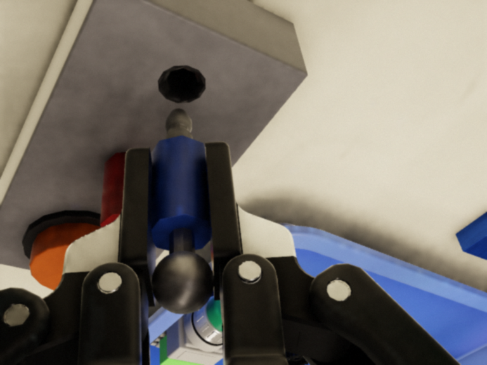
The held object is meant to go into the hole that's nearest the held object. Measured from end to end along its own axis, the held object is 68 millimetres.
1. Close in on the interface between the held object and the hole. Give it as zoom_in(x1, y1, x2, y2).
zoom_in(70, 40, 220, 190)
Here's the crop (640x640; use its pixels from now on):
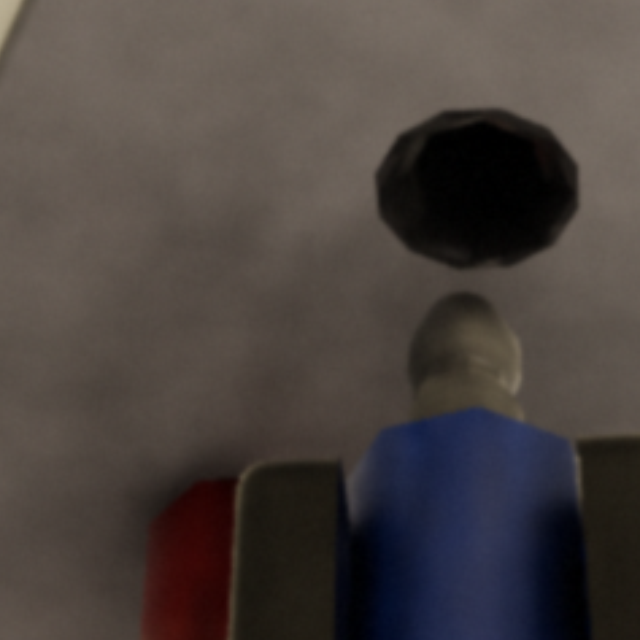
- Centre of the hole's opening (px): (478, 191)
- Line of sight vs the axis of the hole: 39°
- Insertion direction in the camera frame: [-0.10, -0.75, 0.66]
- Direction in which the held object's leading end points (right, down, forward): [-0.09, -0.75, 0.65]
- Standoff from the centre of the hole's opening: 11.2 mm
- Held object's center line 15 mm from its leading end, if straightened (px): (468, 462)
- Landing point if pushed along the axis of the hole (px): (458, 216)

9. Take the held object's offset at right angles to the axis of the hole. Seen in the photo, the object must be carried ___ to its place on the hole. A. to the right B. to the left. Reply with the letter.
A

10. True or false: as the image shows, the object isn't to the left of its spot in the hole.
False

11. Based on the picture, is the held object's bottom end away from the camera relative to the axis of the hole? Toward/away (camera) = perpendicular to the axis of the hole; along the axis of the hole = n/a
Yes
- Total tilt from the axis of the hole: 1°
